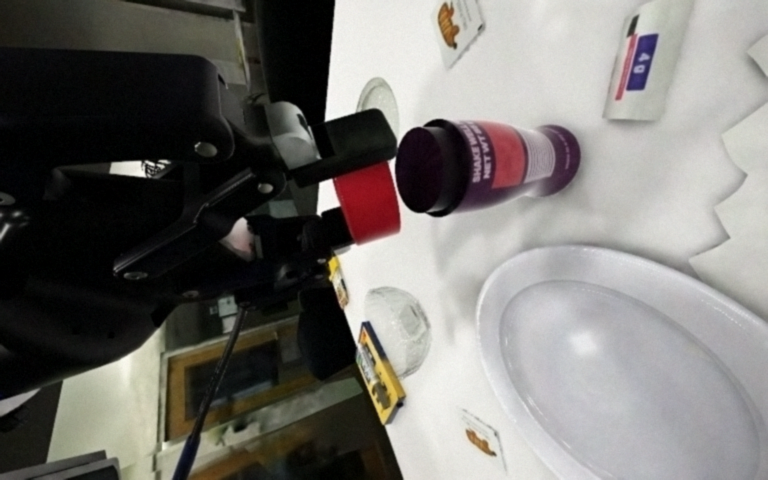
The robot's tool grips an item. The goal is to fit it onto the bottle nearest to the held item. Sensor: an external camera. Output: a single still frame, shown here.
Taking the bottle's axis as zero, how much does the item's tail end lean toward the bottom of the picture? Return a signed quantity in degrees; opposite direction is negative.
11
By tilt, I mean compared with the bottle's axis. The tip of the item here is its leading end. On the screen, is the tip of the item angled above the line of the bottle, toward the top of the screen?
Yes
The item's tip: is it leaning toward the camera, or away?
toward
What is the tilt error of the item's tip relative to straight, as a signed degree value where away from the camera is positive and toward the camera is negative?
-18°
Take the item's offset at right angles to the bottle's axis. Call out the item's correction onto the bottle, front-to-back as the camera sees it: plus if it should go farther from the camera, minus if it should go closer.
+5.8 mm
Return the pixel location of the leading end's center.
[382, 181]
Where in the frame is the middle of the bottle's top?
[415, 172]
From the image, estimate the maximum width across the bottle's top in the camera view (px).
86 px
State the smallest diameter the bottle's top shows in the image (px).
48 px
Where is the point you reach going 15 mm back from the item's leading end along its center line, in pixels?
[350, 190]
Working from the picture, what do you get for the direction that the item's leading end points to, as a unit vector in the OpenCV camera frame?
[0.95, -0.30, 0.10]
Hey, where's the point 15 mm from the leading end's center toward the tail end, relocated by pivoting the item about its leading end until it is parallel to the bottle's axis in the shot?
[351, 184]
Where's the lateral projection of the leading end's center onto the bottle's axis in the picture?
[376, 175]
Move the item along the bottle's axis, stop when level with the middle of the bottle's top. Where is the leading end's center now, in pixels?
[423, 178]
